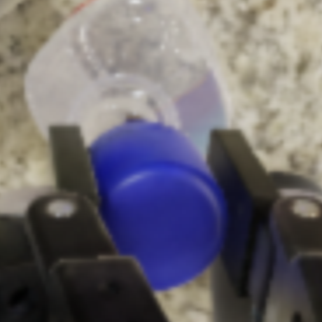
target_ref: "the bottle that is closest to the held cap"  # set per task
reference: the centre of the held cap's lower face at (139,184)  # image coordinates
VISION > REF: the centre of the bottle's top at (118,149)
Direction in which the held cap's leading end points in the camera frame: [-0.03, -0.39, 0.92]
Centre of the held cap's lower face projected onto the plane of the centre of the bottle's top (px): (144,140)
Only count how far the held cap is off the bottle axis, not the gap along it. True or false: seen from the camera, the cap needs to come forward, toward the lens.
False
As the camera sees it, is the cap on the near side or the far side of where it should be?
the near side
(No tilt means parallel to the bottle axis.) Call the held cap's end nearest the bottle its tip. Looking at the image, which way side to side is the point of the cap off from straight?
Left
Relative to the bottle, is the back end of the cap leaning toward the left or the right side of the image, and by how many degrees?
Toward the right side, 13 degrees
